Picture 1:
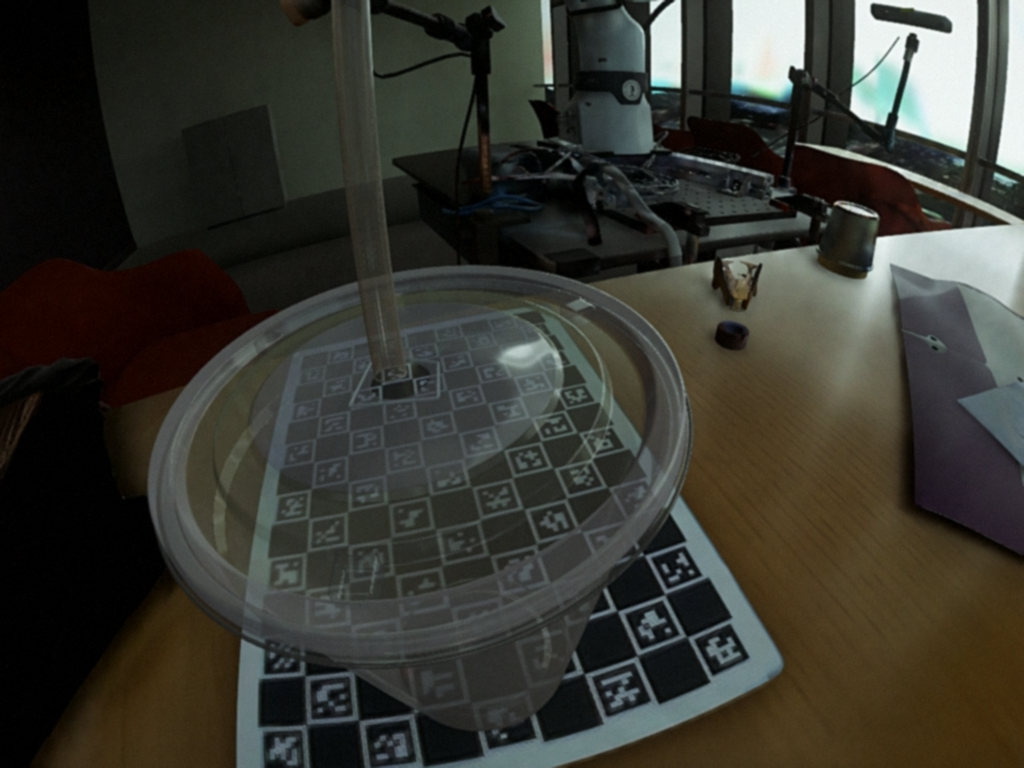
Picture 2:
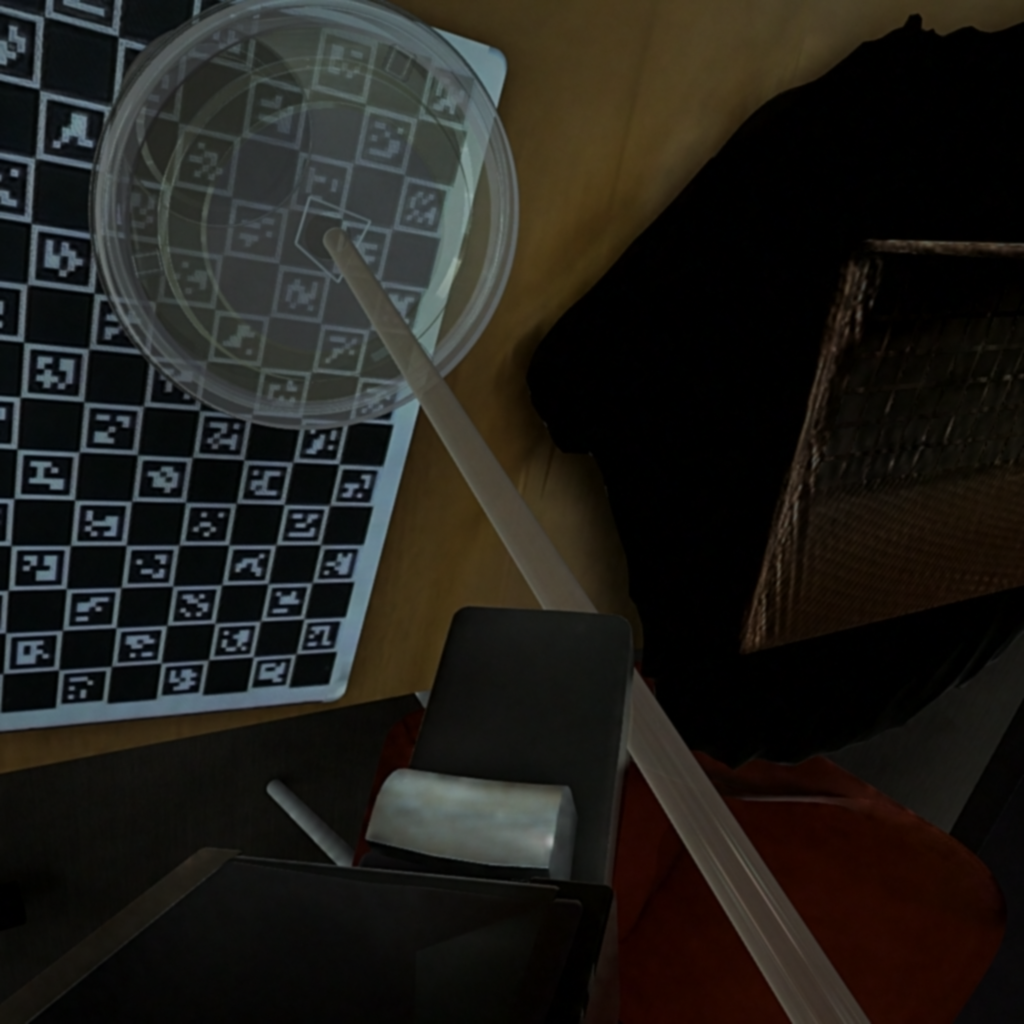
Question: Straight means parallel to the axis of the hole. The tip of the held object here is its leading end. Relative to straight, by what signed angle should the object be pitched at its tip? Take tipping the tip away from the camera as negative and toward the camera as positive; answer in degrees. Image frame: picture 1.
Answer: -6°
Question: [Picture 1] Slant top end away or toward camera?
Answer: toward
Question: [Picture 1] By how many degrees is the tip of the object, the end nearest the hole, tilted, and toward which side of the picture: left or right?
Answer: 3° to the left
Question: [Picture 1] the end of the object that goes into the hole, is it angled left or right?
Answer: left
